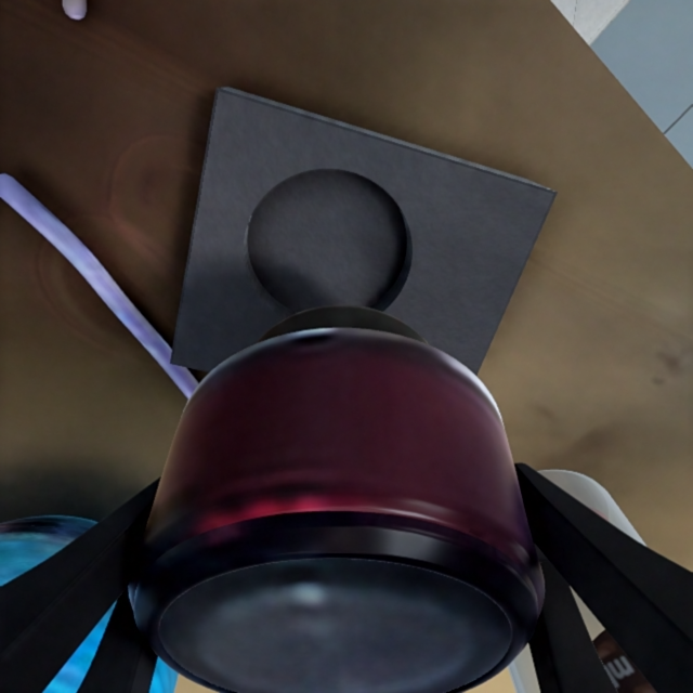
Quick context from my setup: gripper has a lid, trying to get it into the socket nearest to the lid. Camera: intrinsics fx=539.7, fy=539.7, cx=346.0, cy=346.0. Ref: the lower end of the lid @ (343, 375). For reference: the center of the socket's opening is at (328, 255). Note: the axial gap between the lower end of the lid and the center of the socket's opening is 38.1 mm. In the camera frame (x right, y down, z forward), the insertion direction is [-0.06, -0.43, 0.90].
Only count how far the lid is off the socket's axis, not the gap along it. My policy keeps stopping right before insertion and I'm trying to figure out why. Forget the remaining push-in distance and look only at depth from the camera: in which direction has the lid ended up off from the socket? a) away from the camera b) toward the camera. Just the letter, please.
a

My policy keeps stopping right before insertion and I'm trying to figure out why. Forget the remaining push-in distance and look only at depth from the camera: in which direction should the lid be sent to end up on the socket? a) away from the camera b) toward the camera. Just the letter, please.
b

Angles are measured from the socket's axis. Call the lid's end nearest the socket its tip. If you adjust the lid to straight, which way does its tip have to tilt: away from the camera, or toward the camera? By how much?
Away from the camera, 13 degrees

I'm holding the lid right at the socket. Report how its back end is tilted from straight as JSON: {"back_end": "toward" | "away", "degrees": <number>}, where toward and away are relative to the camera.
{"back_end": "away", "degrees": 13}
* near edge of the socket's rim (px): (319, 167)
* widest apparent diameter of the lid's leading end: 183 px
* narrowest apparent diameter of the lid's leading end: 133 px
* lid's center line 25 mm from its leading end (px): (341, 452)
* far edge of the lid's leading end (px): (352, 436)
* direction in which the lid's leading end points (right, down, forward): [0.01, -0.64, 0.77]
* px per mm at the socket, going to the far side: 3.2
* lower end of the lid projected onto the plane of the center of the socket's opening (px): (337, 317)
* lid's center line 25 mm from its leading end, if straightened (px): (350, 432)
